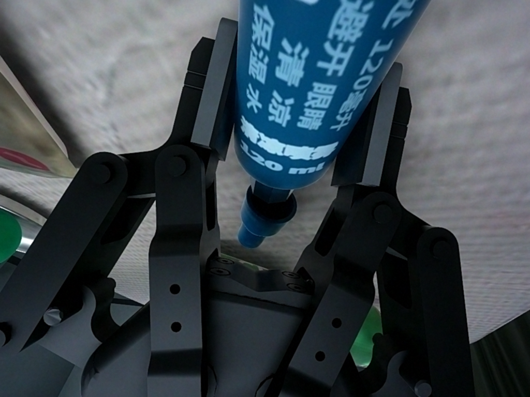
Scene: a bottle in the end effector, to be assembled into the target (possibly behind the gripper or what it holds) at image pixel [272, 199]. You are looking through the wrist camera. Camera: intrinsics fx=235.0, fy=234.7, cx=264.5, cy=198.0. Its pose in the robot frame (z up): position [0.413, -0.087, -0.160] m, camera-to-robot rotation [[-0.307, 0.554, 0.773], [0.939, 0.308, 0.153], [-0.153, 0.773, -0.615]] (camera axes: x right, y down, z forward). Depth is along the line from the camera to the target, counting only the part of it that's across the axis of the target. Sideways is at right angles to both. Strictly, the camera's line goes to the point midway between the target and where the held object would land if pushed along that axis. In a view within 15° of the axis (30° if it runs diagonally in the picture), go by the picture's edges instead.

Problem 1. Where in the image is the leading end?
(271, 184)
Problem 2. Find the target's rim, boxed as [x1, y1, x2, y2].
[250, 181, 293, 219]
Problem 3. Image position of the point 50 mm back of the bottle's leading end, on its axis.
(298, 96)
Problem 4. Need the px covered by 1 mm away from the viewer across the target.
1.5
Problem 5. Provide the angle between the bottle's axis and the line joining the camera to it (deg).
35°
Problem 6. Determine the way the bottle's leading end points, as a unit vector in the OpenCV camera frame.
[-0.14, 0.50, 0.85]
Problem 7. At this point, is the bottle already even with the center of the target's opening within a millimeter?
no
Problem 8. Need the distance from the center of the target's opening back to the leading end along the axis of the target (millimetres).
8.7 mm
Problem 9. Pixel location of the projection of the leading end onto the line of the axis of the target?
(278, 189)
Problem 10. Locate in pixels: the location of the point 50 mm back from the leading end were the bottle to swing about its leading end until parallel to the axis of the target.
(321, 93)
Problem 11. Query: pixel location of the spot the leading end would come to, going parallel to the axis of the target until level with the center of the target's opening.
(266, 194)
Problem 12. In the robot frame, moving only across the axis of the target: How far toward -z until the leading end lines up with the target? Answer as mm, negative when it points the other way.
-1.9
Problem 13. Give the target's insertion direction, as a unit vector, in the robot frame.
[1.00, 0.00, 0.00]
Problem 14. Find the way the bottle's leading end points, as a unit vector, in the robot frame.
[0.98, 0.15, -0.12]
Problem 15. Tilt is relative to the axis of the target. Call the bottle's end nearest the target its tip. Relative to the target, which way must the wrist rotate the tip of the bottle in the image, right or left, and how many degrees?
Left, 7 degrees
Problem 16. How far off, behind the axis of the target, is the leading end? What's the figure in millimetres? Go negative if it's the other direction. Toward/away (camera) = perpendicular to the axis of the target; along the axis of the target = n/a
0.9
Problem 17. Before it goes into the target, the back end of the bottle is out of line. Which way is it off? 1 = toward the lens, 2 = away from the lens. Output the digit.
1
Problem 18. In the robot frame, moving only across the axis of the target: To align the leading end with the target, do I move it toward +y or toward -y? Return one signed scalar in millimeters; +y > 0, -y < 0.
3.8
